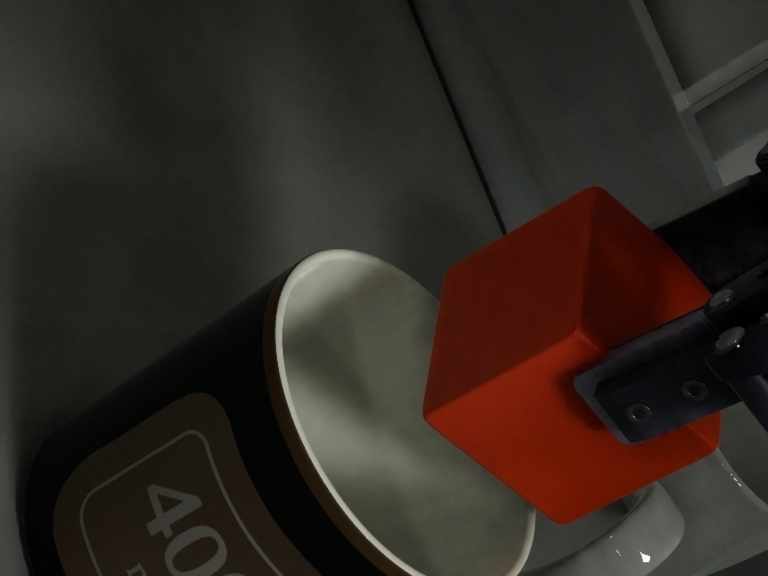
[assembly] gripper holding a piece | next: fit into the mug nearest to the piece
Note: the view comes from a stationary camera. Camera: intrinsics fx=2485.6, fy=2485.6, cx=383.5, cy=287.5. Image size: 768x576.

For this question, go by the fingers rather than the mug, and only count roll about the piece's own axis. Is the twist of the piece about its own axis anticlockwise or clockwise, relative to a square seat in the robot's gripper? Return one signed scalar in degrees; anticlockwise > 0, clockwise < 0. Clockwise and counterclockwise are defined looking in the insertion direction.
+13
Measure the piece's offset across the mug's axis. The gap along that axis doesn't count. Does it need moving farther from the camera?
No.
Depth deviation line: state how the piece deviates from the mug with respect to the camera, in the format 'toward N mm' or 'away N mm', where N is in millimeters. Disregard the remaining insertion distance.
away 27 mm
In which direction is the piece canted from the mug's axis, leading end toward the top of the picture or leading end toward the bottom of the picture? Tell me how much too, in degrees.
Up, 1°
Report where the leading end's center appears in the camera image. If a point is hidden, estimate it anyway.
[501, 398]
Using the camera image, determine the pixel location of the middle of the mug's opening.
[411, 417]
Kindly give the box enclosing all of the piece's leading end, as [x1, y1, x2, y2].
[417, 268, 578, 529]
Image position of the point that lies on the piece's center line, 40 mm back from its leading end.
[626, 331]
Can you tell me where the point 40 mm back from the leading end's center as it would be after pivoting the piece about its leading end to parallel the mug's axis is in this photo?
[630, 325]
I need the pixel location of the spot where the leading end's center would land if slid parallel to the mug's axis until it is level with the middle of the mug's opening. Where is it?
[474, 413]
